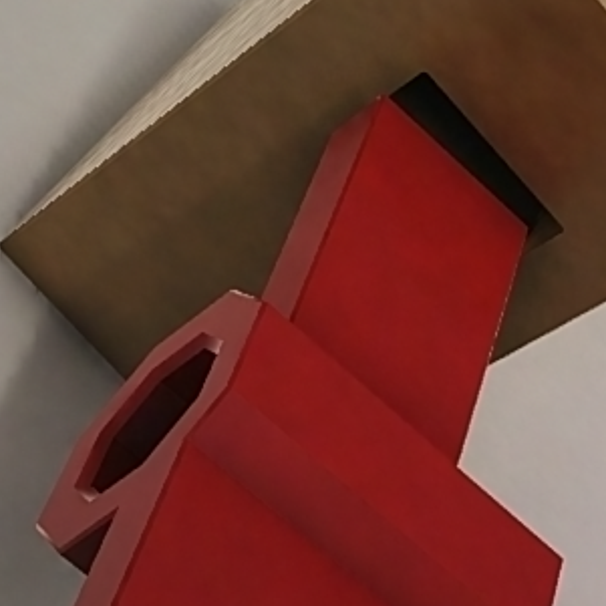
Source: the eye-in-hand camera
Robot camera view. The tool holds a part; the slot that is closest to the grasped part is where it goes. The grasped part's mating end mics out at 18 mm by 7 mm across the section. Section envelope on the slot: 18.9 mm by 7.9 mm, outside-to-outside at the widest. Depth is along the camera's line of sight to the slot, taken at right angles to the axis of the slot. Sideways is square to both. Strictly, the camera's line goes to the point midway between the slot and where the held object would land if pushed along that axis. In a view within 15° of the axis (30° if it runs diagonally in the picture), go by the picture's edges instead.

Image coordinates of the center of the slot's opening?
(467, 169)
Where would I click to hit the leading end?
(431, 180)
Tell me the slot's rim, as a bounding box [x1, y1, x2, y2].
[369, 70, 565, 264]
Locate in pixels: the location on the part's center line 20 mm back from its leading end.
(379, 322)
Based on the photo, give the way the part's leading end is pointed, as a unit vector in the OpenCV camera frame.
[0.20, -0.61, 0.77]
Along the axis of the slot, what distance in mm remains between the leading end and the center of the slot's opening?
3 mm
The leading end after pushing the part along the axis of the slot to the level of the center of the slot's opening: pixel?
(447, 159)
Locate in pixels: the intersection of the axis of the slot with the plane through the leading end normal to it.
(450, 191)
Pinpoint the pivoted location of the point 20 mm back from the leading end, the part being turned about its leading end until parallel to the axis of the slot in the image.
(328, 313)
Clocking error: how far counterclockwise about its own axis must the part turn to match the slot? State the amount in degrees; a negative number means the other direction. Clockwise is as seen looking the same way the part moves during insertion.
0
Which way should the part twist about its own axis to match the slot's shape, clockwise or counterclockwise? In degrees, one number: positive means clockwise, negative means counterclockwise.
0
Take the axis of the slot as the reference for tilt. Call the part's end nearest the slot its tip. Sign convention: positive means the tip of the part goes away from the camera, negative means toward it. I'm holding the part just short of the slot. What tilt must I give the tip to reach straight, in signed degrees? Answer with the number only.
-7
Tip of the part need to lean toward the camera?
Yes
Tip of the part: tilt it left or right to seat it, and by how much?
Right by 11°
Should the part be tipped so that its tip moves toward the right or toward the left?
Its tip should move toward the right.
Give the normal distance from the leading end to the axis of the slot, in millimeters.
2
